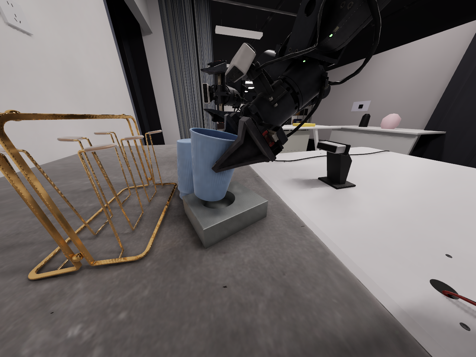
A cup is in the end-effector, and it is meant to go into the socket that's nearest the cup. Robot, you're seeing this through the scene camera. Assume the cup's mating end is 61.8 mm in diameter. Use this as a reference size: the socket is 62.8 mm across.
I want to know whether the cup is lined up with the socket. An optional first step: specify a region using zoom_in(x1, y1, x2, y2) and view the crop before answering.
zoom_in(170, 120, 280, 230)
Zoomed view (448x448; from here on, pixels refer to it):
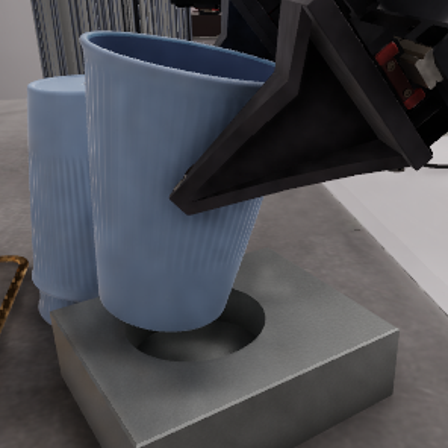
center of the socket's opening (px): x=196, y=319
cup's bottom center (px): x=163, y=297
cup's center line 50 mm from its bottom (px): x=177, y=195
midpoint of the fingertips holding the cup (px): x=170, y=173
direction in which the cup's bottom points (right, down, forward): [-0.19, 0.89, 0.40]
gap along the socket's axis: 8 mm
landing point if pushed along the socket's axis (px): x=165, y=312
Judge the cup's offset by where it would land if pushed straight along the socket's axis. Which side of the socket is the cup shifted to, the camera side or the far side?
The far side, 9 mm.
